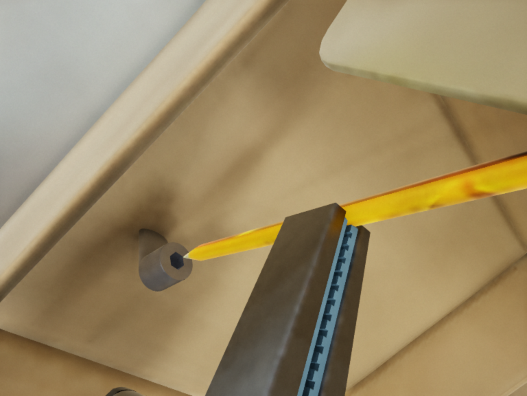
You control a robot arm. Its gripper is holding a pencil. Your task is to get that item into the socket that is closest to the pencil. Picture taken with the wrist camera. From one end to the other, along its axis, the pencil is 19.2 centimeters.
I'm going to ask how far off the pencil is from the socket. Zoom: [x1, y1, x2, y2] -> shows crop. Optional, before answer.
[160, 210, 260, 310]
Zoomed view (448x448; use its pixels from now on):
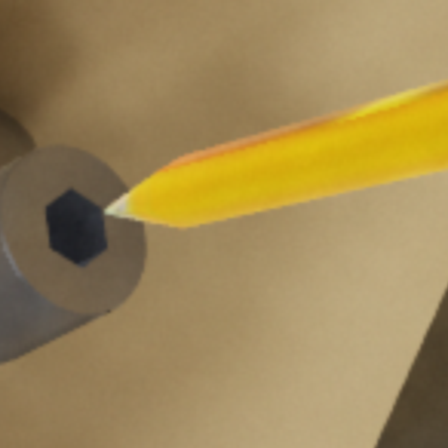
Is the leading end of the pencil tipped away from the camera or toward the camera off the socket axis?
away
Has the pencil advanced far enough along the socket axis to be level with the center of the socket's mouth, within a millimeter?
no
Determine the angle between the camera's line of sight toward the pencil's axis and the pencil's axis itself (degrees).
26.5°
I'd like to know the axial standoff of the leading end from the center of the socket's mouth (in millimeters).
6 mm
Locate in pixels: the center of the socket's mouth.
(76, 227)
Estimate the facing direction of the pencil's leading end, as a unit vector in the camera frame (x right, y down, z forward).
[-0.60, 0.23, 0.76]
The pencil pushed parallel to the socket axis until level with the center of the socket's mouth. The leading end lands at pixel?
(75, 228)
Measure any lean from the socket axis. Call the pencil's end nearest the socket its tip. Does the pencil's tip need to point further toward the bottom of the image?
Yes
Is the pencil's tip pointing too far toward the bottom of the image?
No
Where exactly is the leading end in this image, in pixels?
(106, 211)
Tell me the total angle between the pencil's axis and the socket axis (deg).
19.1°
